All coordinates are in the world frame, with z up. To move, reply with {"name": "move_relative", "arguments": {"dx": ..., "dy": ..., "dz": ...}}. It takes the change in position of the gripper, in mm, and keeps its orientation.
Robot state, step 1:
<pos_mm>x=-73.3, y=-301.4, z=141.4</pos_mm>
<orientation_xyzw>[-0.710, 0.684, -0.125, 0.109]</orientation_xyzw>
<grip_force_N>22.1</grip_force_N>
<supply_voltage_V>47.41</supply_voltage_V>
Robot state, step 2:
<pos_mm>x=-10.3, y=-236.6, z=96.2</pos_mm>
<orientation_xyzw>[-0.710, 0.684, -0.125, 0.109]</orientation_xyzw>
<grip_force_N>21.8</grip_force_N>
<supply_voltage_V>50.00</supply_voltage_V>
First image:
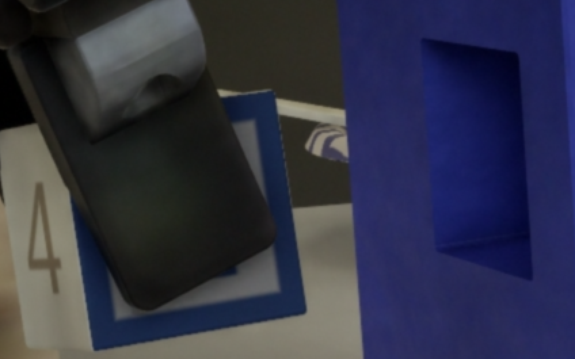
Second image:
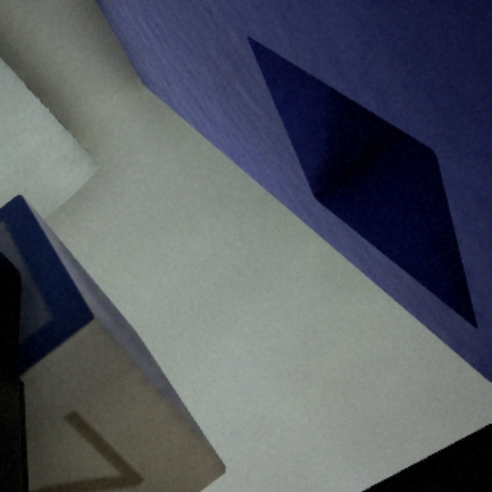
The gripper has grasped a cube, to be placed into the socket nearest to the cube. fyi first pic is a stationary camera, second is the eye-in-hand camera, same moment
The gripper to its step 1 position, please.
{"name": "move_relative", "arguments": {"dx": -63.0, "dy": -64.8, "dz": 45.2}}
